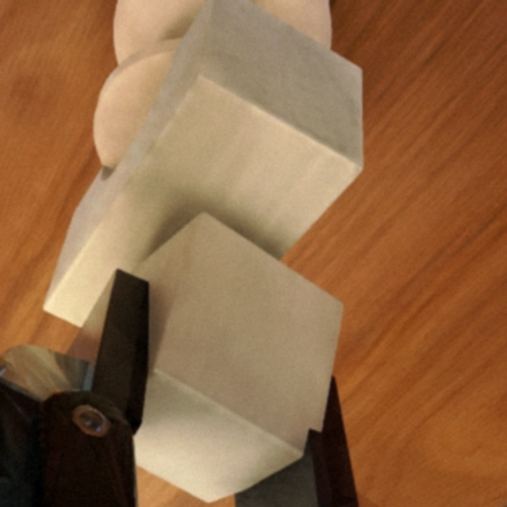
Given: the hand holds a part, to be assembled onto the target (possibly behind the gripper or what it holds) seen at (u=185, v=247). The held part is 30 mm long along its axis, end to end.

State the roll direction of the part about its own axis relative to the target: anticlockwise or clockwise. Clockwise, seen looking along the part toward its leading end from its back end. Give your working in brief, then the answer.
Across its leading end, its midline runs from [156, 246] to [292, 332]
Matched to the target, that would run from [151, 251] to [297, 328]
So it's rolled about 7° clockwise
=> clockwise

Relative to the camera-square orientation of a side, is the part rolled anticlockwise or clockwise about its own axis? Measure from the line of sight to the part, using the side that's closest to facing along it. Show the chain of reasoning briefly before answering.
Across its leading end, its midline runs from [156, 246] to [292, 332]
Square to the camera, that would run from [144, 266] to [308, 315]
So it's rolled about 26° clockwise
=> clockwise

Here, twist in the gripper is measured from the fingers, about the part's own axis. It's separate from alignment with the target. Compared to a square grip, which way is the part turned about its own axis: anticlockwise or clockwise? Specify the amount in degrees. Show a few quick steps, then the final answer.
Across its leading end, its midline runs from [156, 246] to [292, 332]
Square in the fingers, that would run from [150, 252] to [298, 327]
So it's rolled about 8° clockwise
=> clockwise, 8 deg

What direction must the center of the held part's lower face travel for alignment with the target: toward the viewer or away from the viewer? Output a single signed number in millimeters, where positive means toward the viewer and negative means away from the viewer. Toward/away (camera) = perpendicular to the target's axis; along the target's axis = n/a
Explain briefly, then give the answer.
Leading end at [226, 291], target at [185, 247]
Gap along the axis ≈ 4.6 mm
Pushed straight on, it lands at [229, 272]
Its miss has a component of 15.8 px away from the viewer
Scale that way ≈ 4.26 px/mm
Offset = 15.8 / 4.26 = 3.7 mm
=> +3.7

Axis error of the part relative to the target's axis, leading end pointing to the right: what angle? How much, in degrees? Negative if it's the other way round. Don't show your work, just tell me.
+5

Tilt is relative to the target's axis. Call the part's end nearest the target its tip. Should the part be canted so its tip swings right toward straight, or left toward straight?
Left

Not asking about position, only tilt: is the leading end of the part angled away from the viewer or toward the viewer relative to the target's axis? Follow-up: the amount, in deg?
toward, 9 deg
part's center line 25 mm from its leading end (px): [188, 418]
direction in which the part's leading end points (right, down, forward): [0.25, -0.78, 0.58]
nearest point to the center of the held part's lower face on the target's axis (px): [181, 266]
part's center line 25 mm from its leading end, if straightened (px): [207, 408]
